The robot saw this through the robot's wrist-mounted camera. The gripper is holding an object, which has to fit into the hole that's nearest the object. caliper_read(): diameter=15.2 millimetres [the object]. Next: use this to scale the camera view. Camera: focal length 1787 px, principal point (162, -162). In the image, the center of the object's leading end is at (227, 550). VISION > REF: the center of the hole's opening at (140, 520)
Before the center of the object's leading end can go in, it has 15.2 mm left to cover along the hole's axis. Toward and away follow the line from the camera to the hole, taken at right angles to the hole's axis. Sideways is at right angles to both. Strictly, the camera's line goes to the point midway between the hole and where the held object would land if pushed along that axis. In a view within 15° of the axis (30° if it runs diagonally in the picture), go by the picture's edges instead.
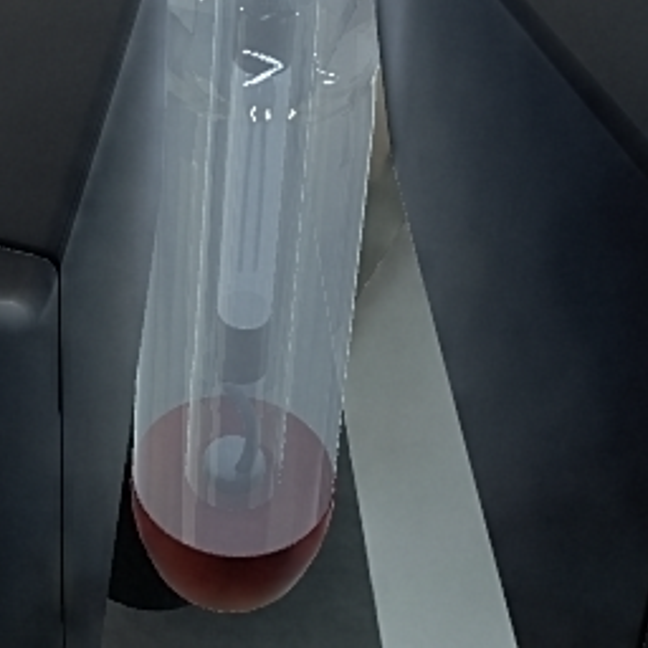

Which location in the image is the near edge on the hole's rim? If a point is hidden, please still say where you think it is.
(96, 590)
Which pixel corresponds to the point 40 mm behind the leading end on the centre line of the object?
(257, 137)
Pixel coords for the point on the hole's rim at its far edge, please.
(181, 456)
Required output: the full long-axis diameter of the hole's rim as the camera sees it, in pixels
193 px
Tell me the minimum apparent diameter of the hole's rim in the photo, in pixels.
157 px
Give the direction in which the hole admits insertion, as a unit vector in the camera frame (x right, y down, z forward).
[-0.32, 0.77, 0.56]
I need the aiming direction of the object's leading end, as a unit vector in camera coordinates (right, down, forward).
[-0.03, 0.87, 0.49]
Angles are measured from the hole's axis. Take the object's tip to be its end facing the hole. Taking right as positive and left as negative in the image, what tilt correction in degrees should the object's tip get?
-18°
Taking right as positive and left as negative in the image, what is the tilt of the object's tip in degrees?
18°
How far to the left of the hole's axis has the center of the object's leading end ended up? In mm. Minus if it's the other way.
-7.1
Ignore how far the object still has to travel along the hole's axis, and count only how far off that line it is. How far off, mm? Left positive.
-7.1 mm
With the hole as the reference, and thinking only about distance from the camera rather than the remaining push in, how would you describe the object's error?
Closer to the camera than the target
